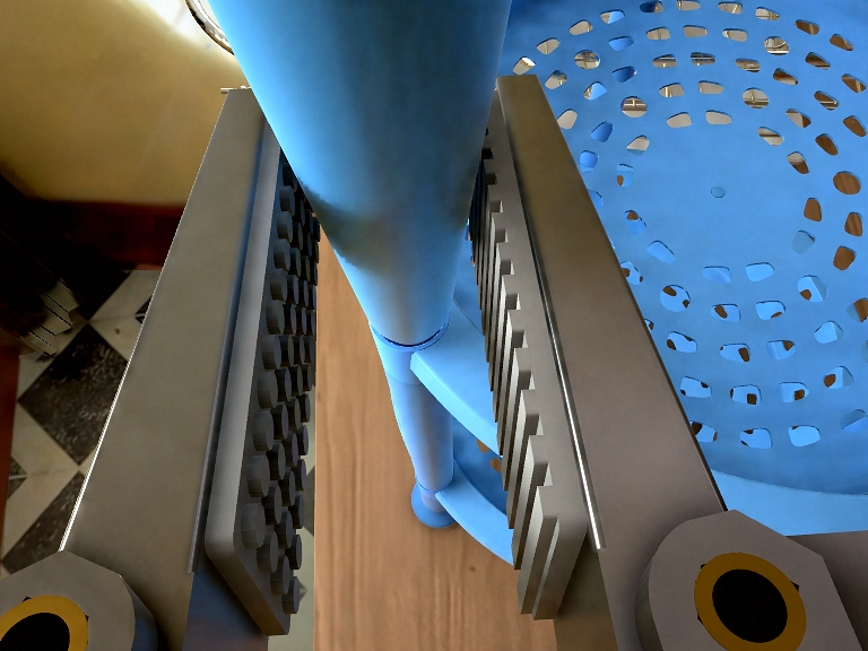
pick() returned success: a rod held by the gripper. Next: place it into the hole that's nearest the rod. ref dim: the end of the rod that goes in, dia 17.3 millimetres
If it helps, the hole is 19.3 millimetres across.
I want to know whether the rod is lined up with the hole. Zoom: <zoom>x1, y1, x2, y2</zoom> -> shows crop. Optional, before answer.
<zoom>260, 130, 570, 440</zoom>
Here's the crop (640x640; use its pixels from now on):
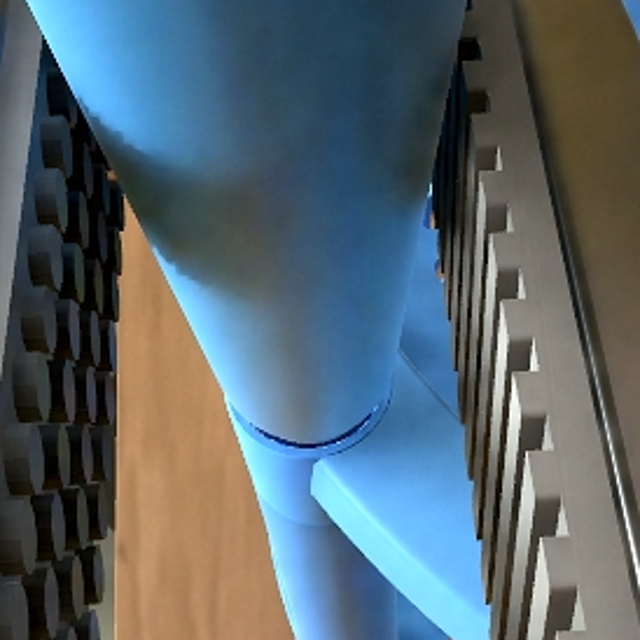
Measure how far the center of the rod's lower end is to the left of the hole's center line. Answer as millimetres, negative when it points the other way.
0
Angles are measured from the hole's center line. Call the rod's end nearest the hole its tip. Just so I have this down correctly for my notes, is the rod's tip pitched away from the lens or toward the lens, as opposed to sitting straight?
Away
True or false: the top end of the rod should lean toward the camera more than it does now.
False
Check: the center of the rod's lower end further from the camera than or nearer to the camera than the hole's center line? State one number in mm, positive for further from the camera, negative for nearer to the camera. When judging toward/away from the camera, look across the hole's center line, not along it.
-2
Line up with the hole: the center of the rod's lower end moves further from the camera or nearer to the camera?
further
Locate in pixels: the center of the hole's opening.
(309, 379)
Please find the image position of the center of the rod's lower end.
(308, 378)
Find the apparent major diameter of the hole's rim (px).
146 px
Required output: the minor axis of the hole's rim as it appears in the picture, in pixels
133 px
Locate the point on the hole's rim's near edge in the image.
(319, 446)
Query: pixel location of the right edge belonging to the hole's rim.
(381, 367)
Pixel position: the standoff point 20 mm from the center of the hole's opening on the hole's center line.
(298, 313)
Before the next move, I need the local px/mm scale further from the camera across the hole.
6.9
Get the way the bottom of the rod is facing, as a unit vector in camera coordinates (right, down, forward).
[-0.01, 0.16, 0.99]
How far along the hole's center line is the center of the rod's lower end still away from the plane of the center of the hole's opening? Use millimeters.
5 mm
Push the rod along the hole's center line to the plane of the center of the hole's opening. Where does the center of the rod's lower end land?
(311, 394)
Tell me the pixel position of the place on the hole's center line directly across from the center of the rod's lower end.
(306, 362)
